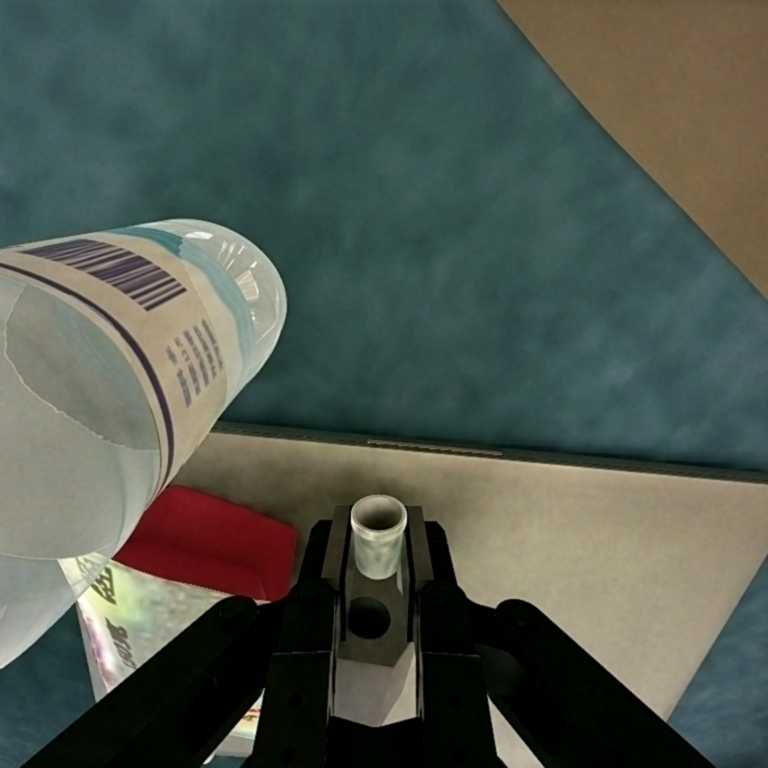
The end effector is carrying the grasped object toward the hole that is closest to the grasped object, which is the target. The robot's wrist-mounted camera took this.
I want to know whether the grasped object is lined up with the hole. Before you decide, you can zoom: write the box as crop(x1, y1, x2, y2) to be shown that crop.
crop(270, 500, 450, 680)
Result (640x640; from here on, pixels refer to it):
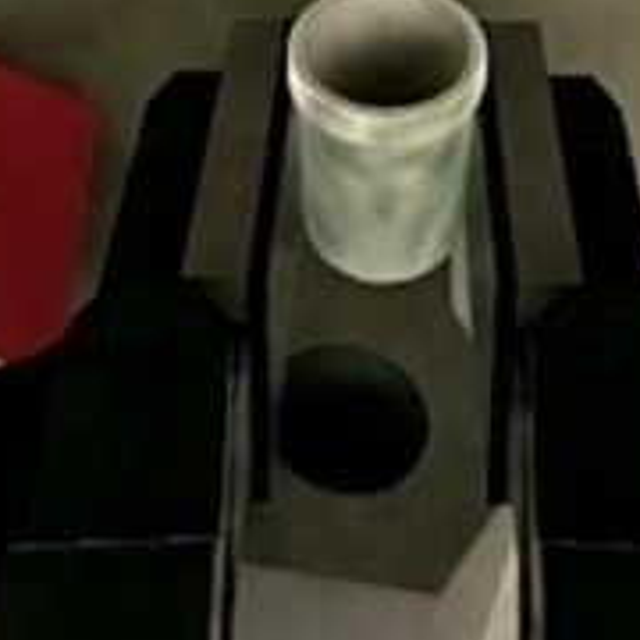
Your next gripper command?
Tilt the grasped object's tail end 8 degrees to the right and 4 degrees further from the camera, pivoting on its leading end. Then push it straight in.
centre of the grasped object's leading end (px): (384, 225)
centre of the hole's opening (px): (345, 415)
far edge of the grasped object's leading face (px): (396, 165)
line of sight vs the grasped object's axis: 41 degrees
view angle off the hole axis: 39 degrees
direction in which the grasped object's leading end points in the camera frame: [-0.02, 0.89, 0.45]
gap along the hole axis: 25.2 mm
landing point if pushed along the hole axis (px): (341, 414)
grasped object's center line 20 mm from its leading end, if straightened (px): (422, 56)
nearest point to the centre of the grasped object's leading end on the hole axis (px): (388, 226)
